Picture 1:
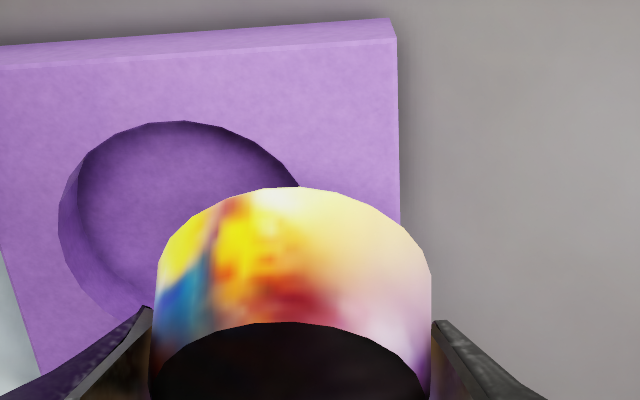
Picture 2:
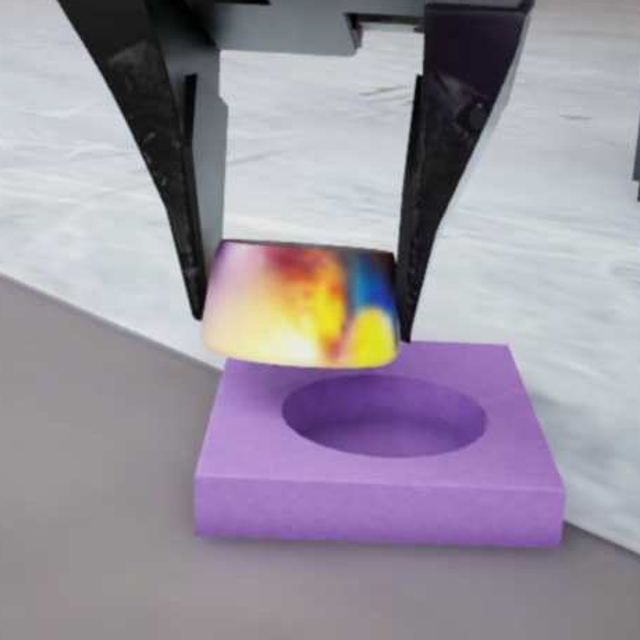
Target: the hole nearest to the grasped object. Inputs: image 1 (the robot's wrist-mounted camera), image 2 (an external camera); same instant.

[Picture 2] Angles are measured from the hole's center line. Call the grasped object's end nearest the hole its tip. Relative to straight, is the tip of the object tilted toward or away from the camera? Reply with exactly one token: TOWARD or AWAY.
TOWARD
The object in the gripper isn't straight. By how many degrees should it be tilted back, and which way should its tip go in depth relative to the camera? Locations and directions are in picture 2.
13°, tip away from the camera
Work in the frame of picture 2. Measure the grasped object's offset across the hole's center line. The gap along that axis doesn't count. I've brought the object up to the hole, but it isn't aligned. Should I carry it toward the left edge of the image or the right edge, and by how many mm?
The right edge, 25 mm
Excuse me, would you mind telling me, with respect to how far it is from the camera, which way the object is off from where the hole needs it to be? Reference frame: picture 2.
Too far from the camera
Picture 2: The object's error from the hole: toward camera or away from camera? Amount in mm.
Away from camera, 2 mm.
